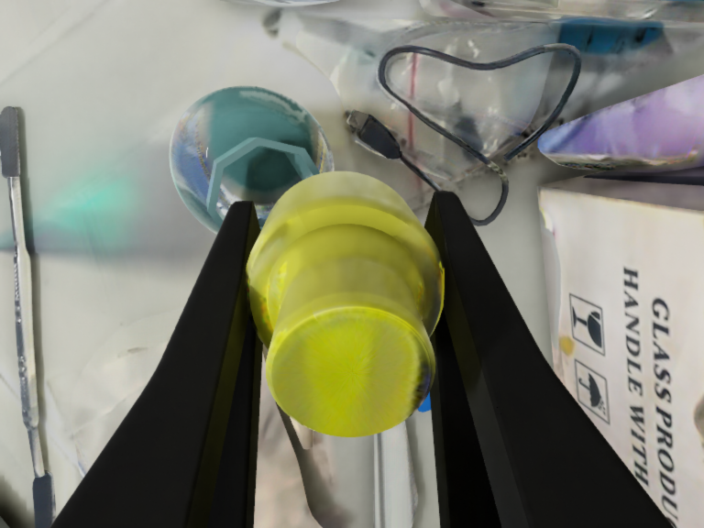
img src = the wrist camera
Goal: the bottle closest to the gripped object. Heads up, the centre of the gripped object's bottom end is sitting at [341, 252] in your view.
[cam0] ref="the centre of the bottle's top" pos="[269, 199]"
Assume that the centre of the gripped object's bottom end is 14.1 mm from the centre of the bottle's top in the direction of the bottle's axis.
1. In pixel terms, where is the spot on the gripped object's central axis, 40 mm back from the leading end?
[348, 342]

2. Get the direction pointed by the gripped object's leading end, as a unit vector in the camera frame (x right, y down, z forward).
[-0.04, -0.27, 0.96]

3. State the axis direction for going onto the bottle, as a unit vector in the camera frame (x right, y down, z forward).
[-0.24, -0.20, 0.95]

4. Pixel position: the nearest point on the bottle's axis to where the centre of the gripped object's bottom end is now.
[279, 207]

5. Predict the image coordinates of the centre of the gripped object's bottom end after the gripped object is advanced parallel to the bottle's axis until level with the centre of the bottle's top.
[325, 239]

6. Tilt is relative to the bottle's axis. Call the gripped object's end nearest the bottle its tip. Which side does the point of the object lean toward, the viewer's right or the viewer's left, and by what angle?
The viewer's right, 12.0°

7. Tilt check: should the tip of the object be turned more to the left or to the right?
left

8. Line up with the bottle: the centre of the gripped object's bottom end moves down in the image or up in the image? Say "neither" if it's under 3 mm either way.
up

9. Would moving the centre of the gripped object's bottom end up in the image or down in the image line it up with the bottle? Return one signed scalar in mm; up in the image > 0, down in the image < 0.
8

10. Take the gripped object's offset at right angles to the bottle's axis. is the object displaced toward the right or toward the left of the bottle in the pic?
toward the right

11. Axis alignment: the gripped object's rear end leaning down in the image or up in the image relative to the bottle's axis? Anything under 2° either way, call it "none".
down

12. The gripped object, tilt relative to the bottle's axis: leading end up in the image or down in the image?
up
